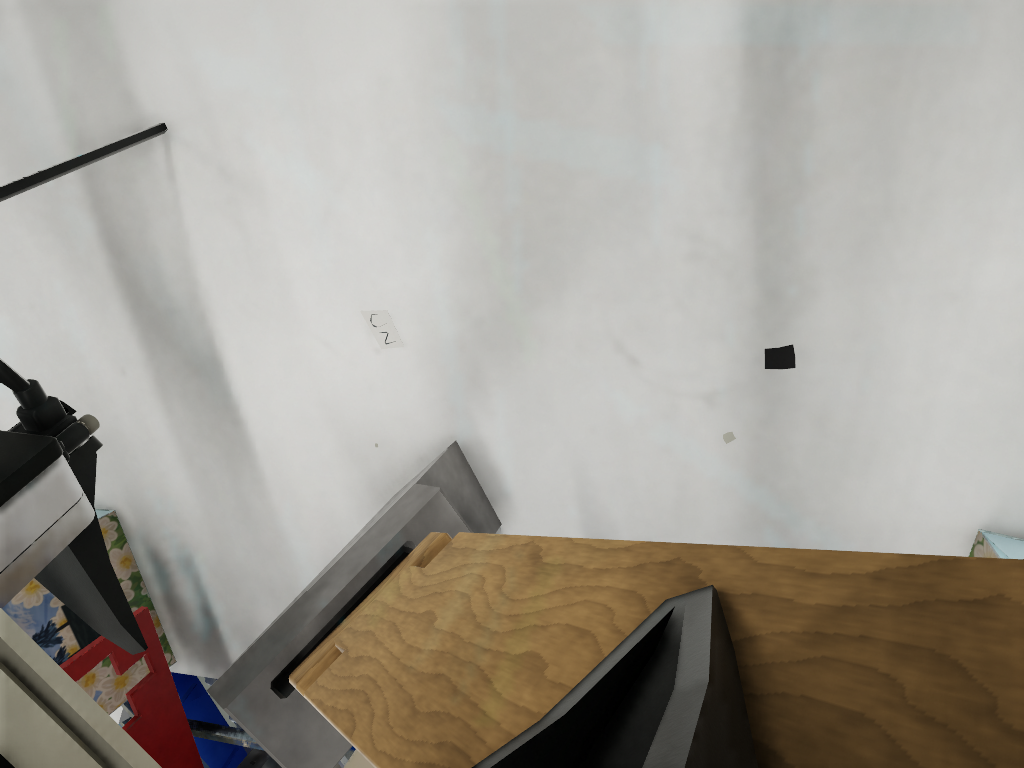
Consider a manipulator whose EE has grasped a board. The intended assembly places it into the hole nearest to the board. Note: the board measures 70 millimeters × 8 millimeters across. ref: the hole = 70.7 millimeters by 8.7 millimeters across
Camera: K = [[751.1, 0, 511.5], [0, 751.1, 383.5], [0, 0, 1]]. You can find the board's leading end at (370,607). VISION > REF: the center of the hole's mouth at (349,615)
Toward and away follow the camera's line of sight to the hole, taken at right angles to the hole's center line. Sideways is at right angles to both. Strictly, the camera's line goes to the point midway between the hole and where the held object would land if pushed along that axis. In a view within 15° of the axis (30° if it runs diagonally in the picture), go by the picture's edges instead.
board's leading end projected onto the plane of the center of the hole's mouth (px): (353,599)
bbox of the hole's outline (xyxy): [270, 540, 419, 698]

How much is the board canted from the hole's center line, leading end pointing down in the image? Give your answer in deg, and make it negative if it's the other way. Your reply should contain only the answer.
1

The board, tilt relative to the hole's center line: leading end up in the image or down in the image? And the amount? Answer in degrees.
1 deg down
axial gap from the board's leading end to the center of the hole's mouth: 14.4 mm

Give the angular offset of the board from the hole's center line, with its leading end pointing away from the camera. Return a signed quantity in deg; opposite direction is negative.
11
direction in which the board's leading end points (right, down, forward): [-0.46, 0.15, 0.88]

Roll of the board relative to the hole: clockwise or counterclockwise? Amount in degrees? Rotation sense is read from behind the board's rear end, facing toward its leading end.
0 deg
